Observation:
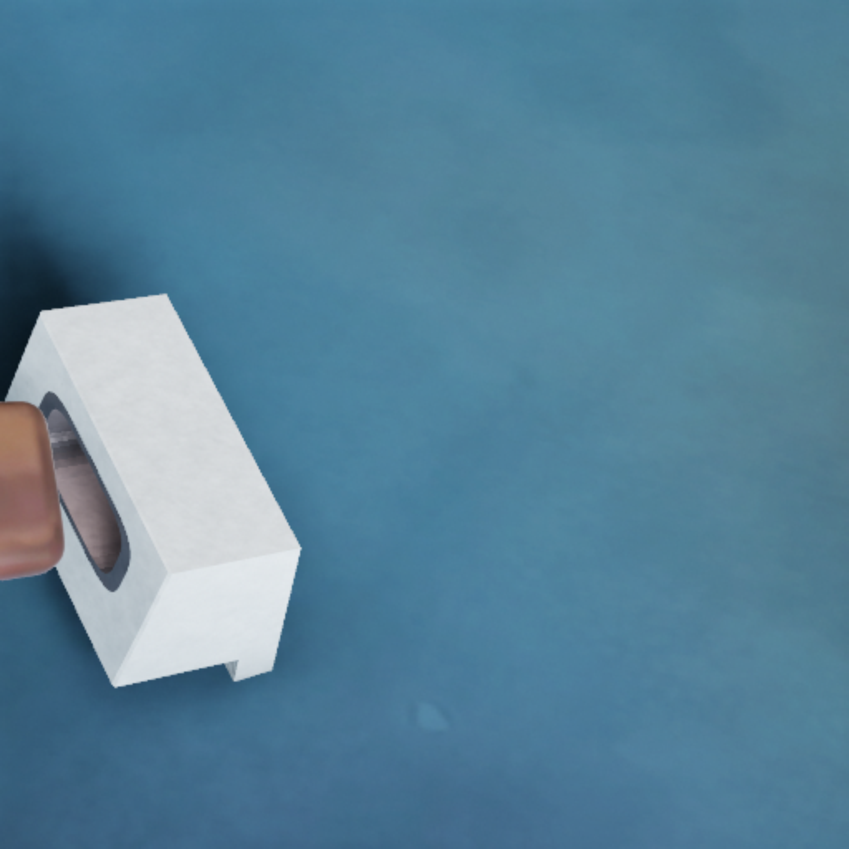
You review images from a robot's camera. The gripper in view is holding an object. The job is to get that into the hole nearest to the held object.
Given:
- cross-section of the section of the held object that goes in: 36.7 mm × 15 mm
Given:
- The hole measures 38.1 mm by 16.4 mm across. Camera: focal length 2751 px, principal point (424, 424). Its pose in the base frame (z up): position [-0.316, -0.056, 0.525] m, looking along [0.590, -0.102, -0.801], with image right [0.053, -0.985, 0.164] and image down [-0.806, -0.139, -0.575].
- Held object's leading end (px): (52, 486)
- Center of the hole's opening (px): (80, 490)
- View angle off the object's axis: 73°
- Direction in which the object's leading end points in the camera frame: [0.90, -0.07, 0.42]
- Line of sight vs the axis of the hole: 64°
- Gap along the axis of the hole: 11.5 mm
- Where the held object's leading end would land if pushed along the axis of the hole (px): (102, 477)
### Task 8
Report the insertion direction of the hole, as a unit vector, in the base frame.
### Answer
[0.49, -0.85, -0.22]
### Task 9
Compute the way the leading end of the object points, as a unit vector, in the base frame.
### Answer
[0.36, -0.92, -0.15]
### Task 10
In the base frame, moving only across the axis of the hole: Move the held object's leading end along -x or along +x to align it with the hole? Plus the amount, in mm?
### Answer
+x, 2.7 mm
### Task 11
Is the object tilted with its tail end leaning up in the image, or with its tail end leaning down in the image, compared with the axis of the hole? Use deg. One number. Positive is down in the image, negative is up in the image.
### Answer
-5
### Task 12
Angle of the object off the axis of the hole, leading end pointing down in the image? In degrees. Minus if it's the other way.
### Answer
5
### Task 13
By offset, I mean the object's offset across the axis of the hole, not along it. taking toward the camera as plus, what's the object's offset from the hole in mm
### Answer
+11.0 mm
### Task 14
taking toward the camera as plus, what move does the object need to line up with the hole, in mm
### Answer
-11.0 mm
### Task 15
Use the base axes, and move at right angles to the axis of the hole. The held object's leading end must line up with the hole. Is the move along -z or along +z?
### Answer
-z
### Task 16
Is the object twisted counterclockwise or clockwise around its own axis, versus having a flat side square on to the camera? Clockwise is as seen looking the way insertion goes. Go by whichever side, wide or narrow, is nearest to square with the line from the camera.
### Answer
Counterclockwise
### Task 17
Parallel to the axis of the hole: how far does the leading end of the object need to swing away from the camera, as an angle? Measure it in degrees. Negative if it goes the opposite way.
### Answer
8
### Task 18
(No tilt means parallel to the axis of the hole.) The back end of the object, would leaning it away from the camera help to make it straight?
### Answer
No
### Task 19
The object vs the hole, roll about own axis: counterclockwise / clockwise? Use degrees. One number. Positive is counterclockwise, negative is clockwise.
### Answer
-23
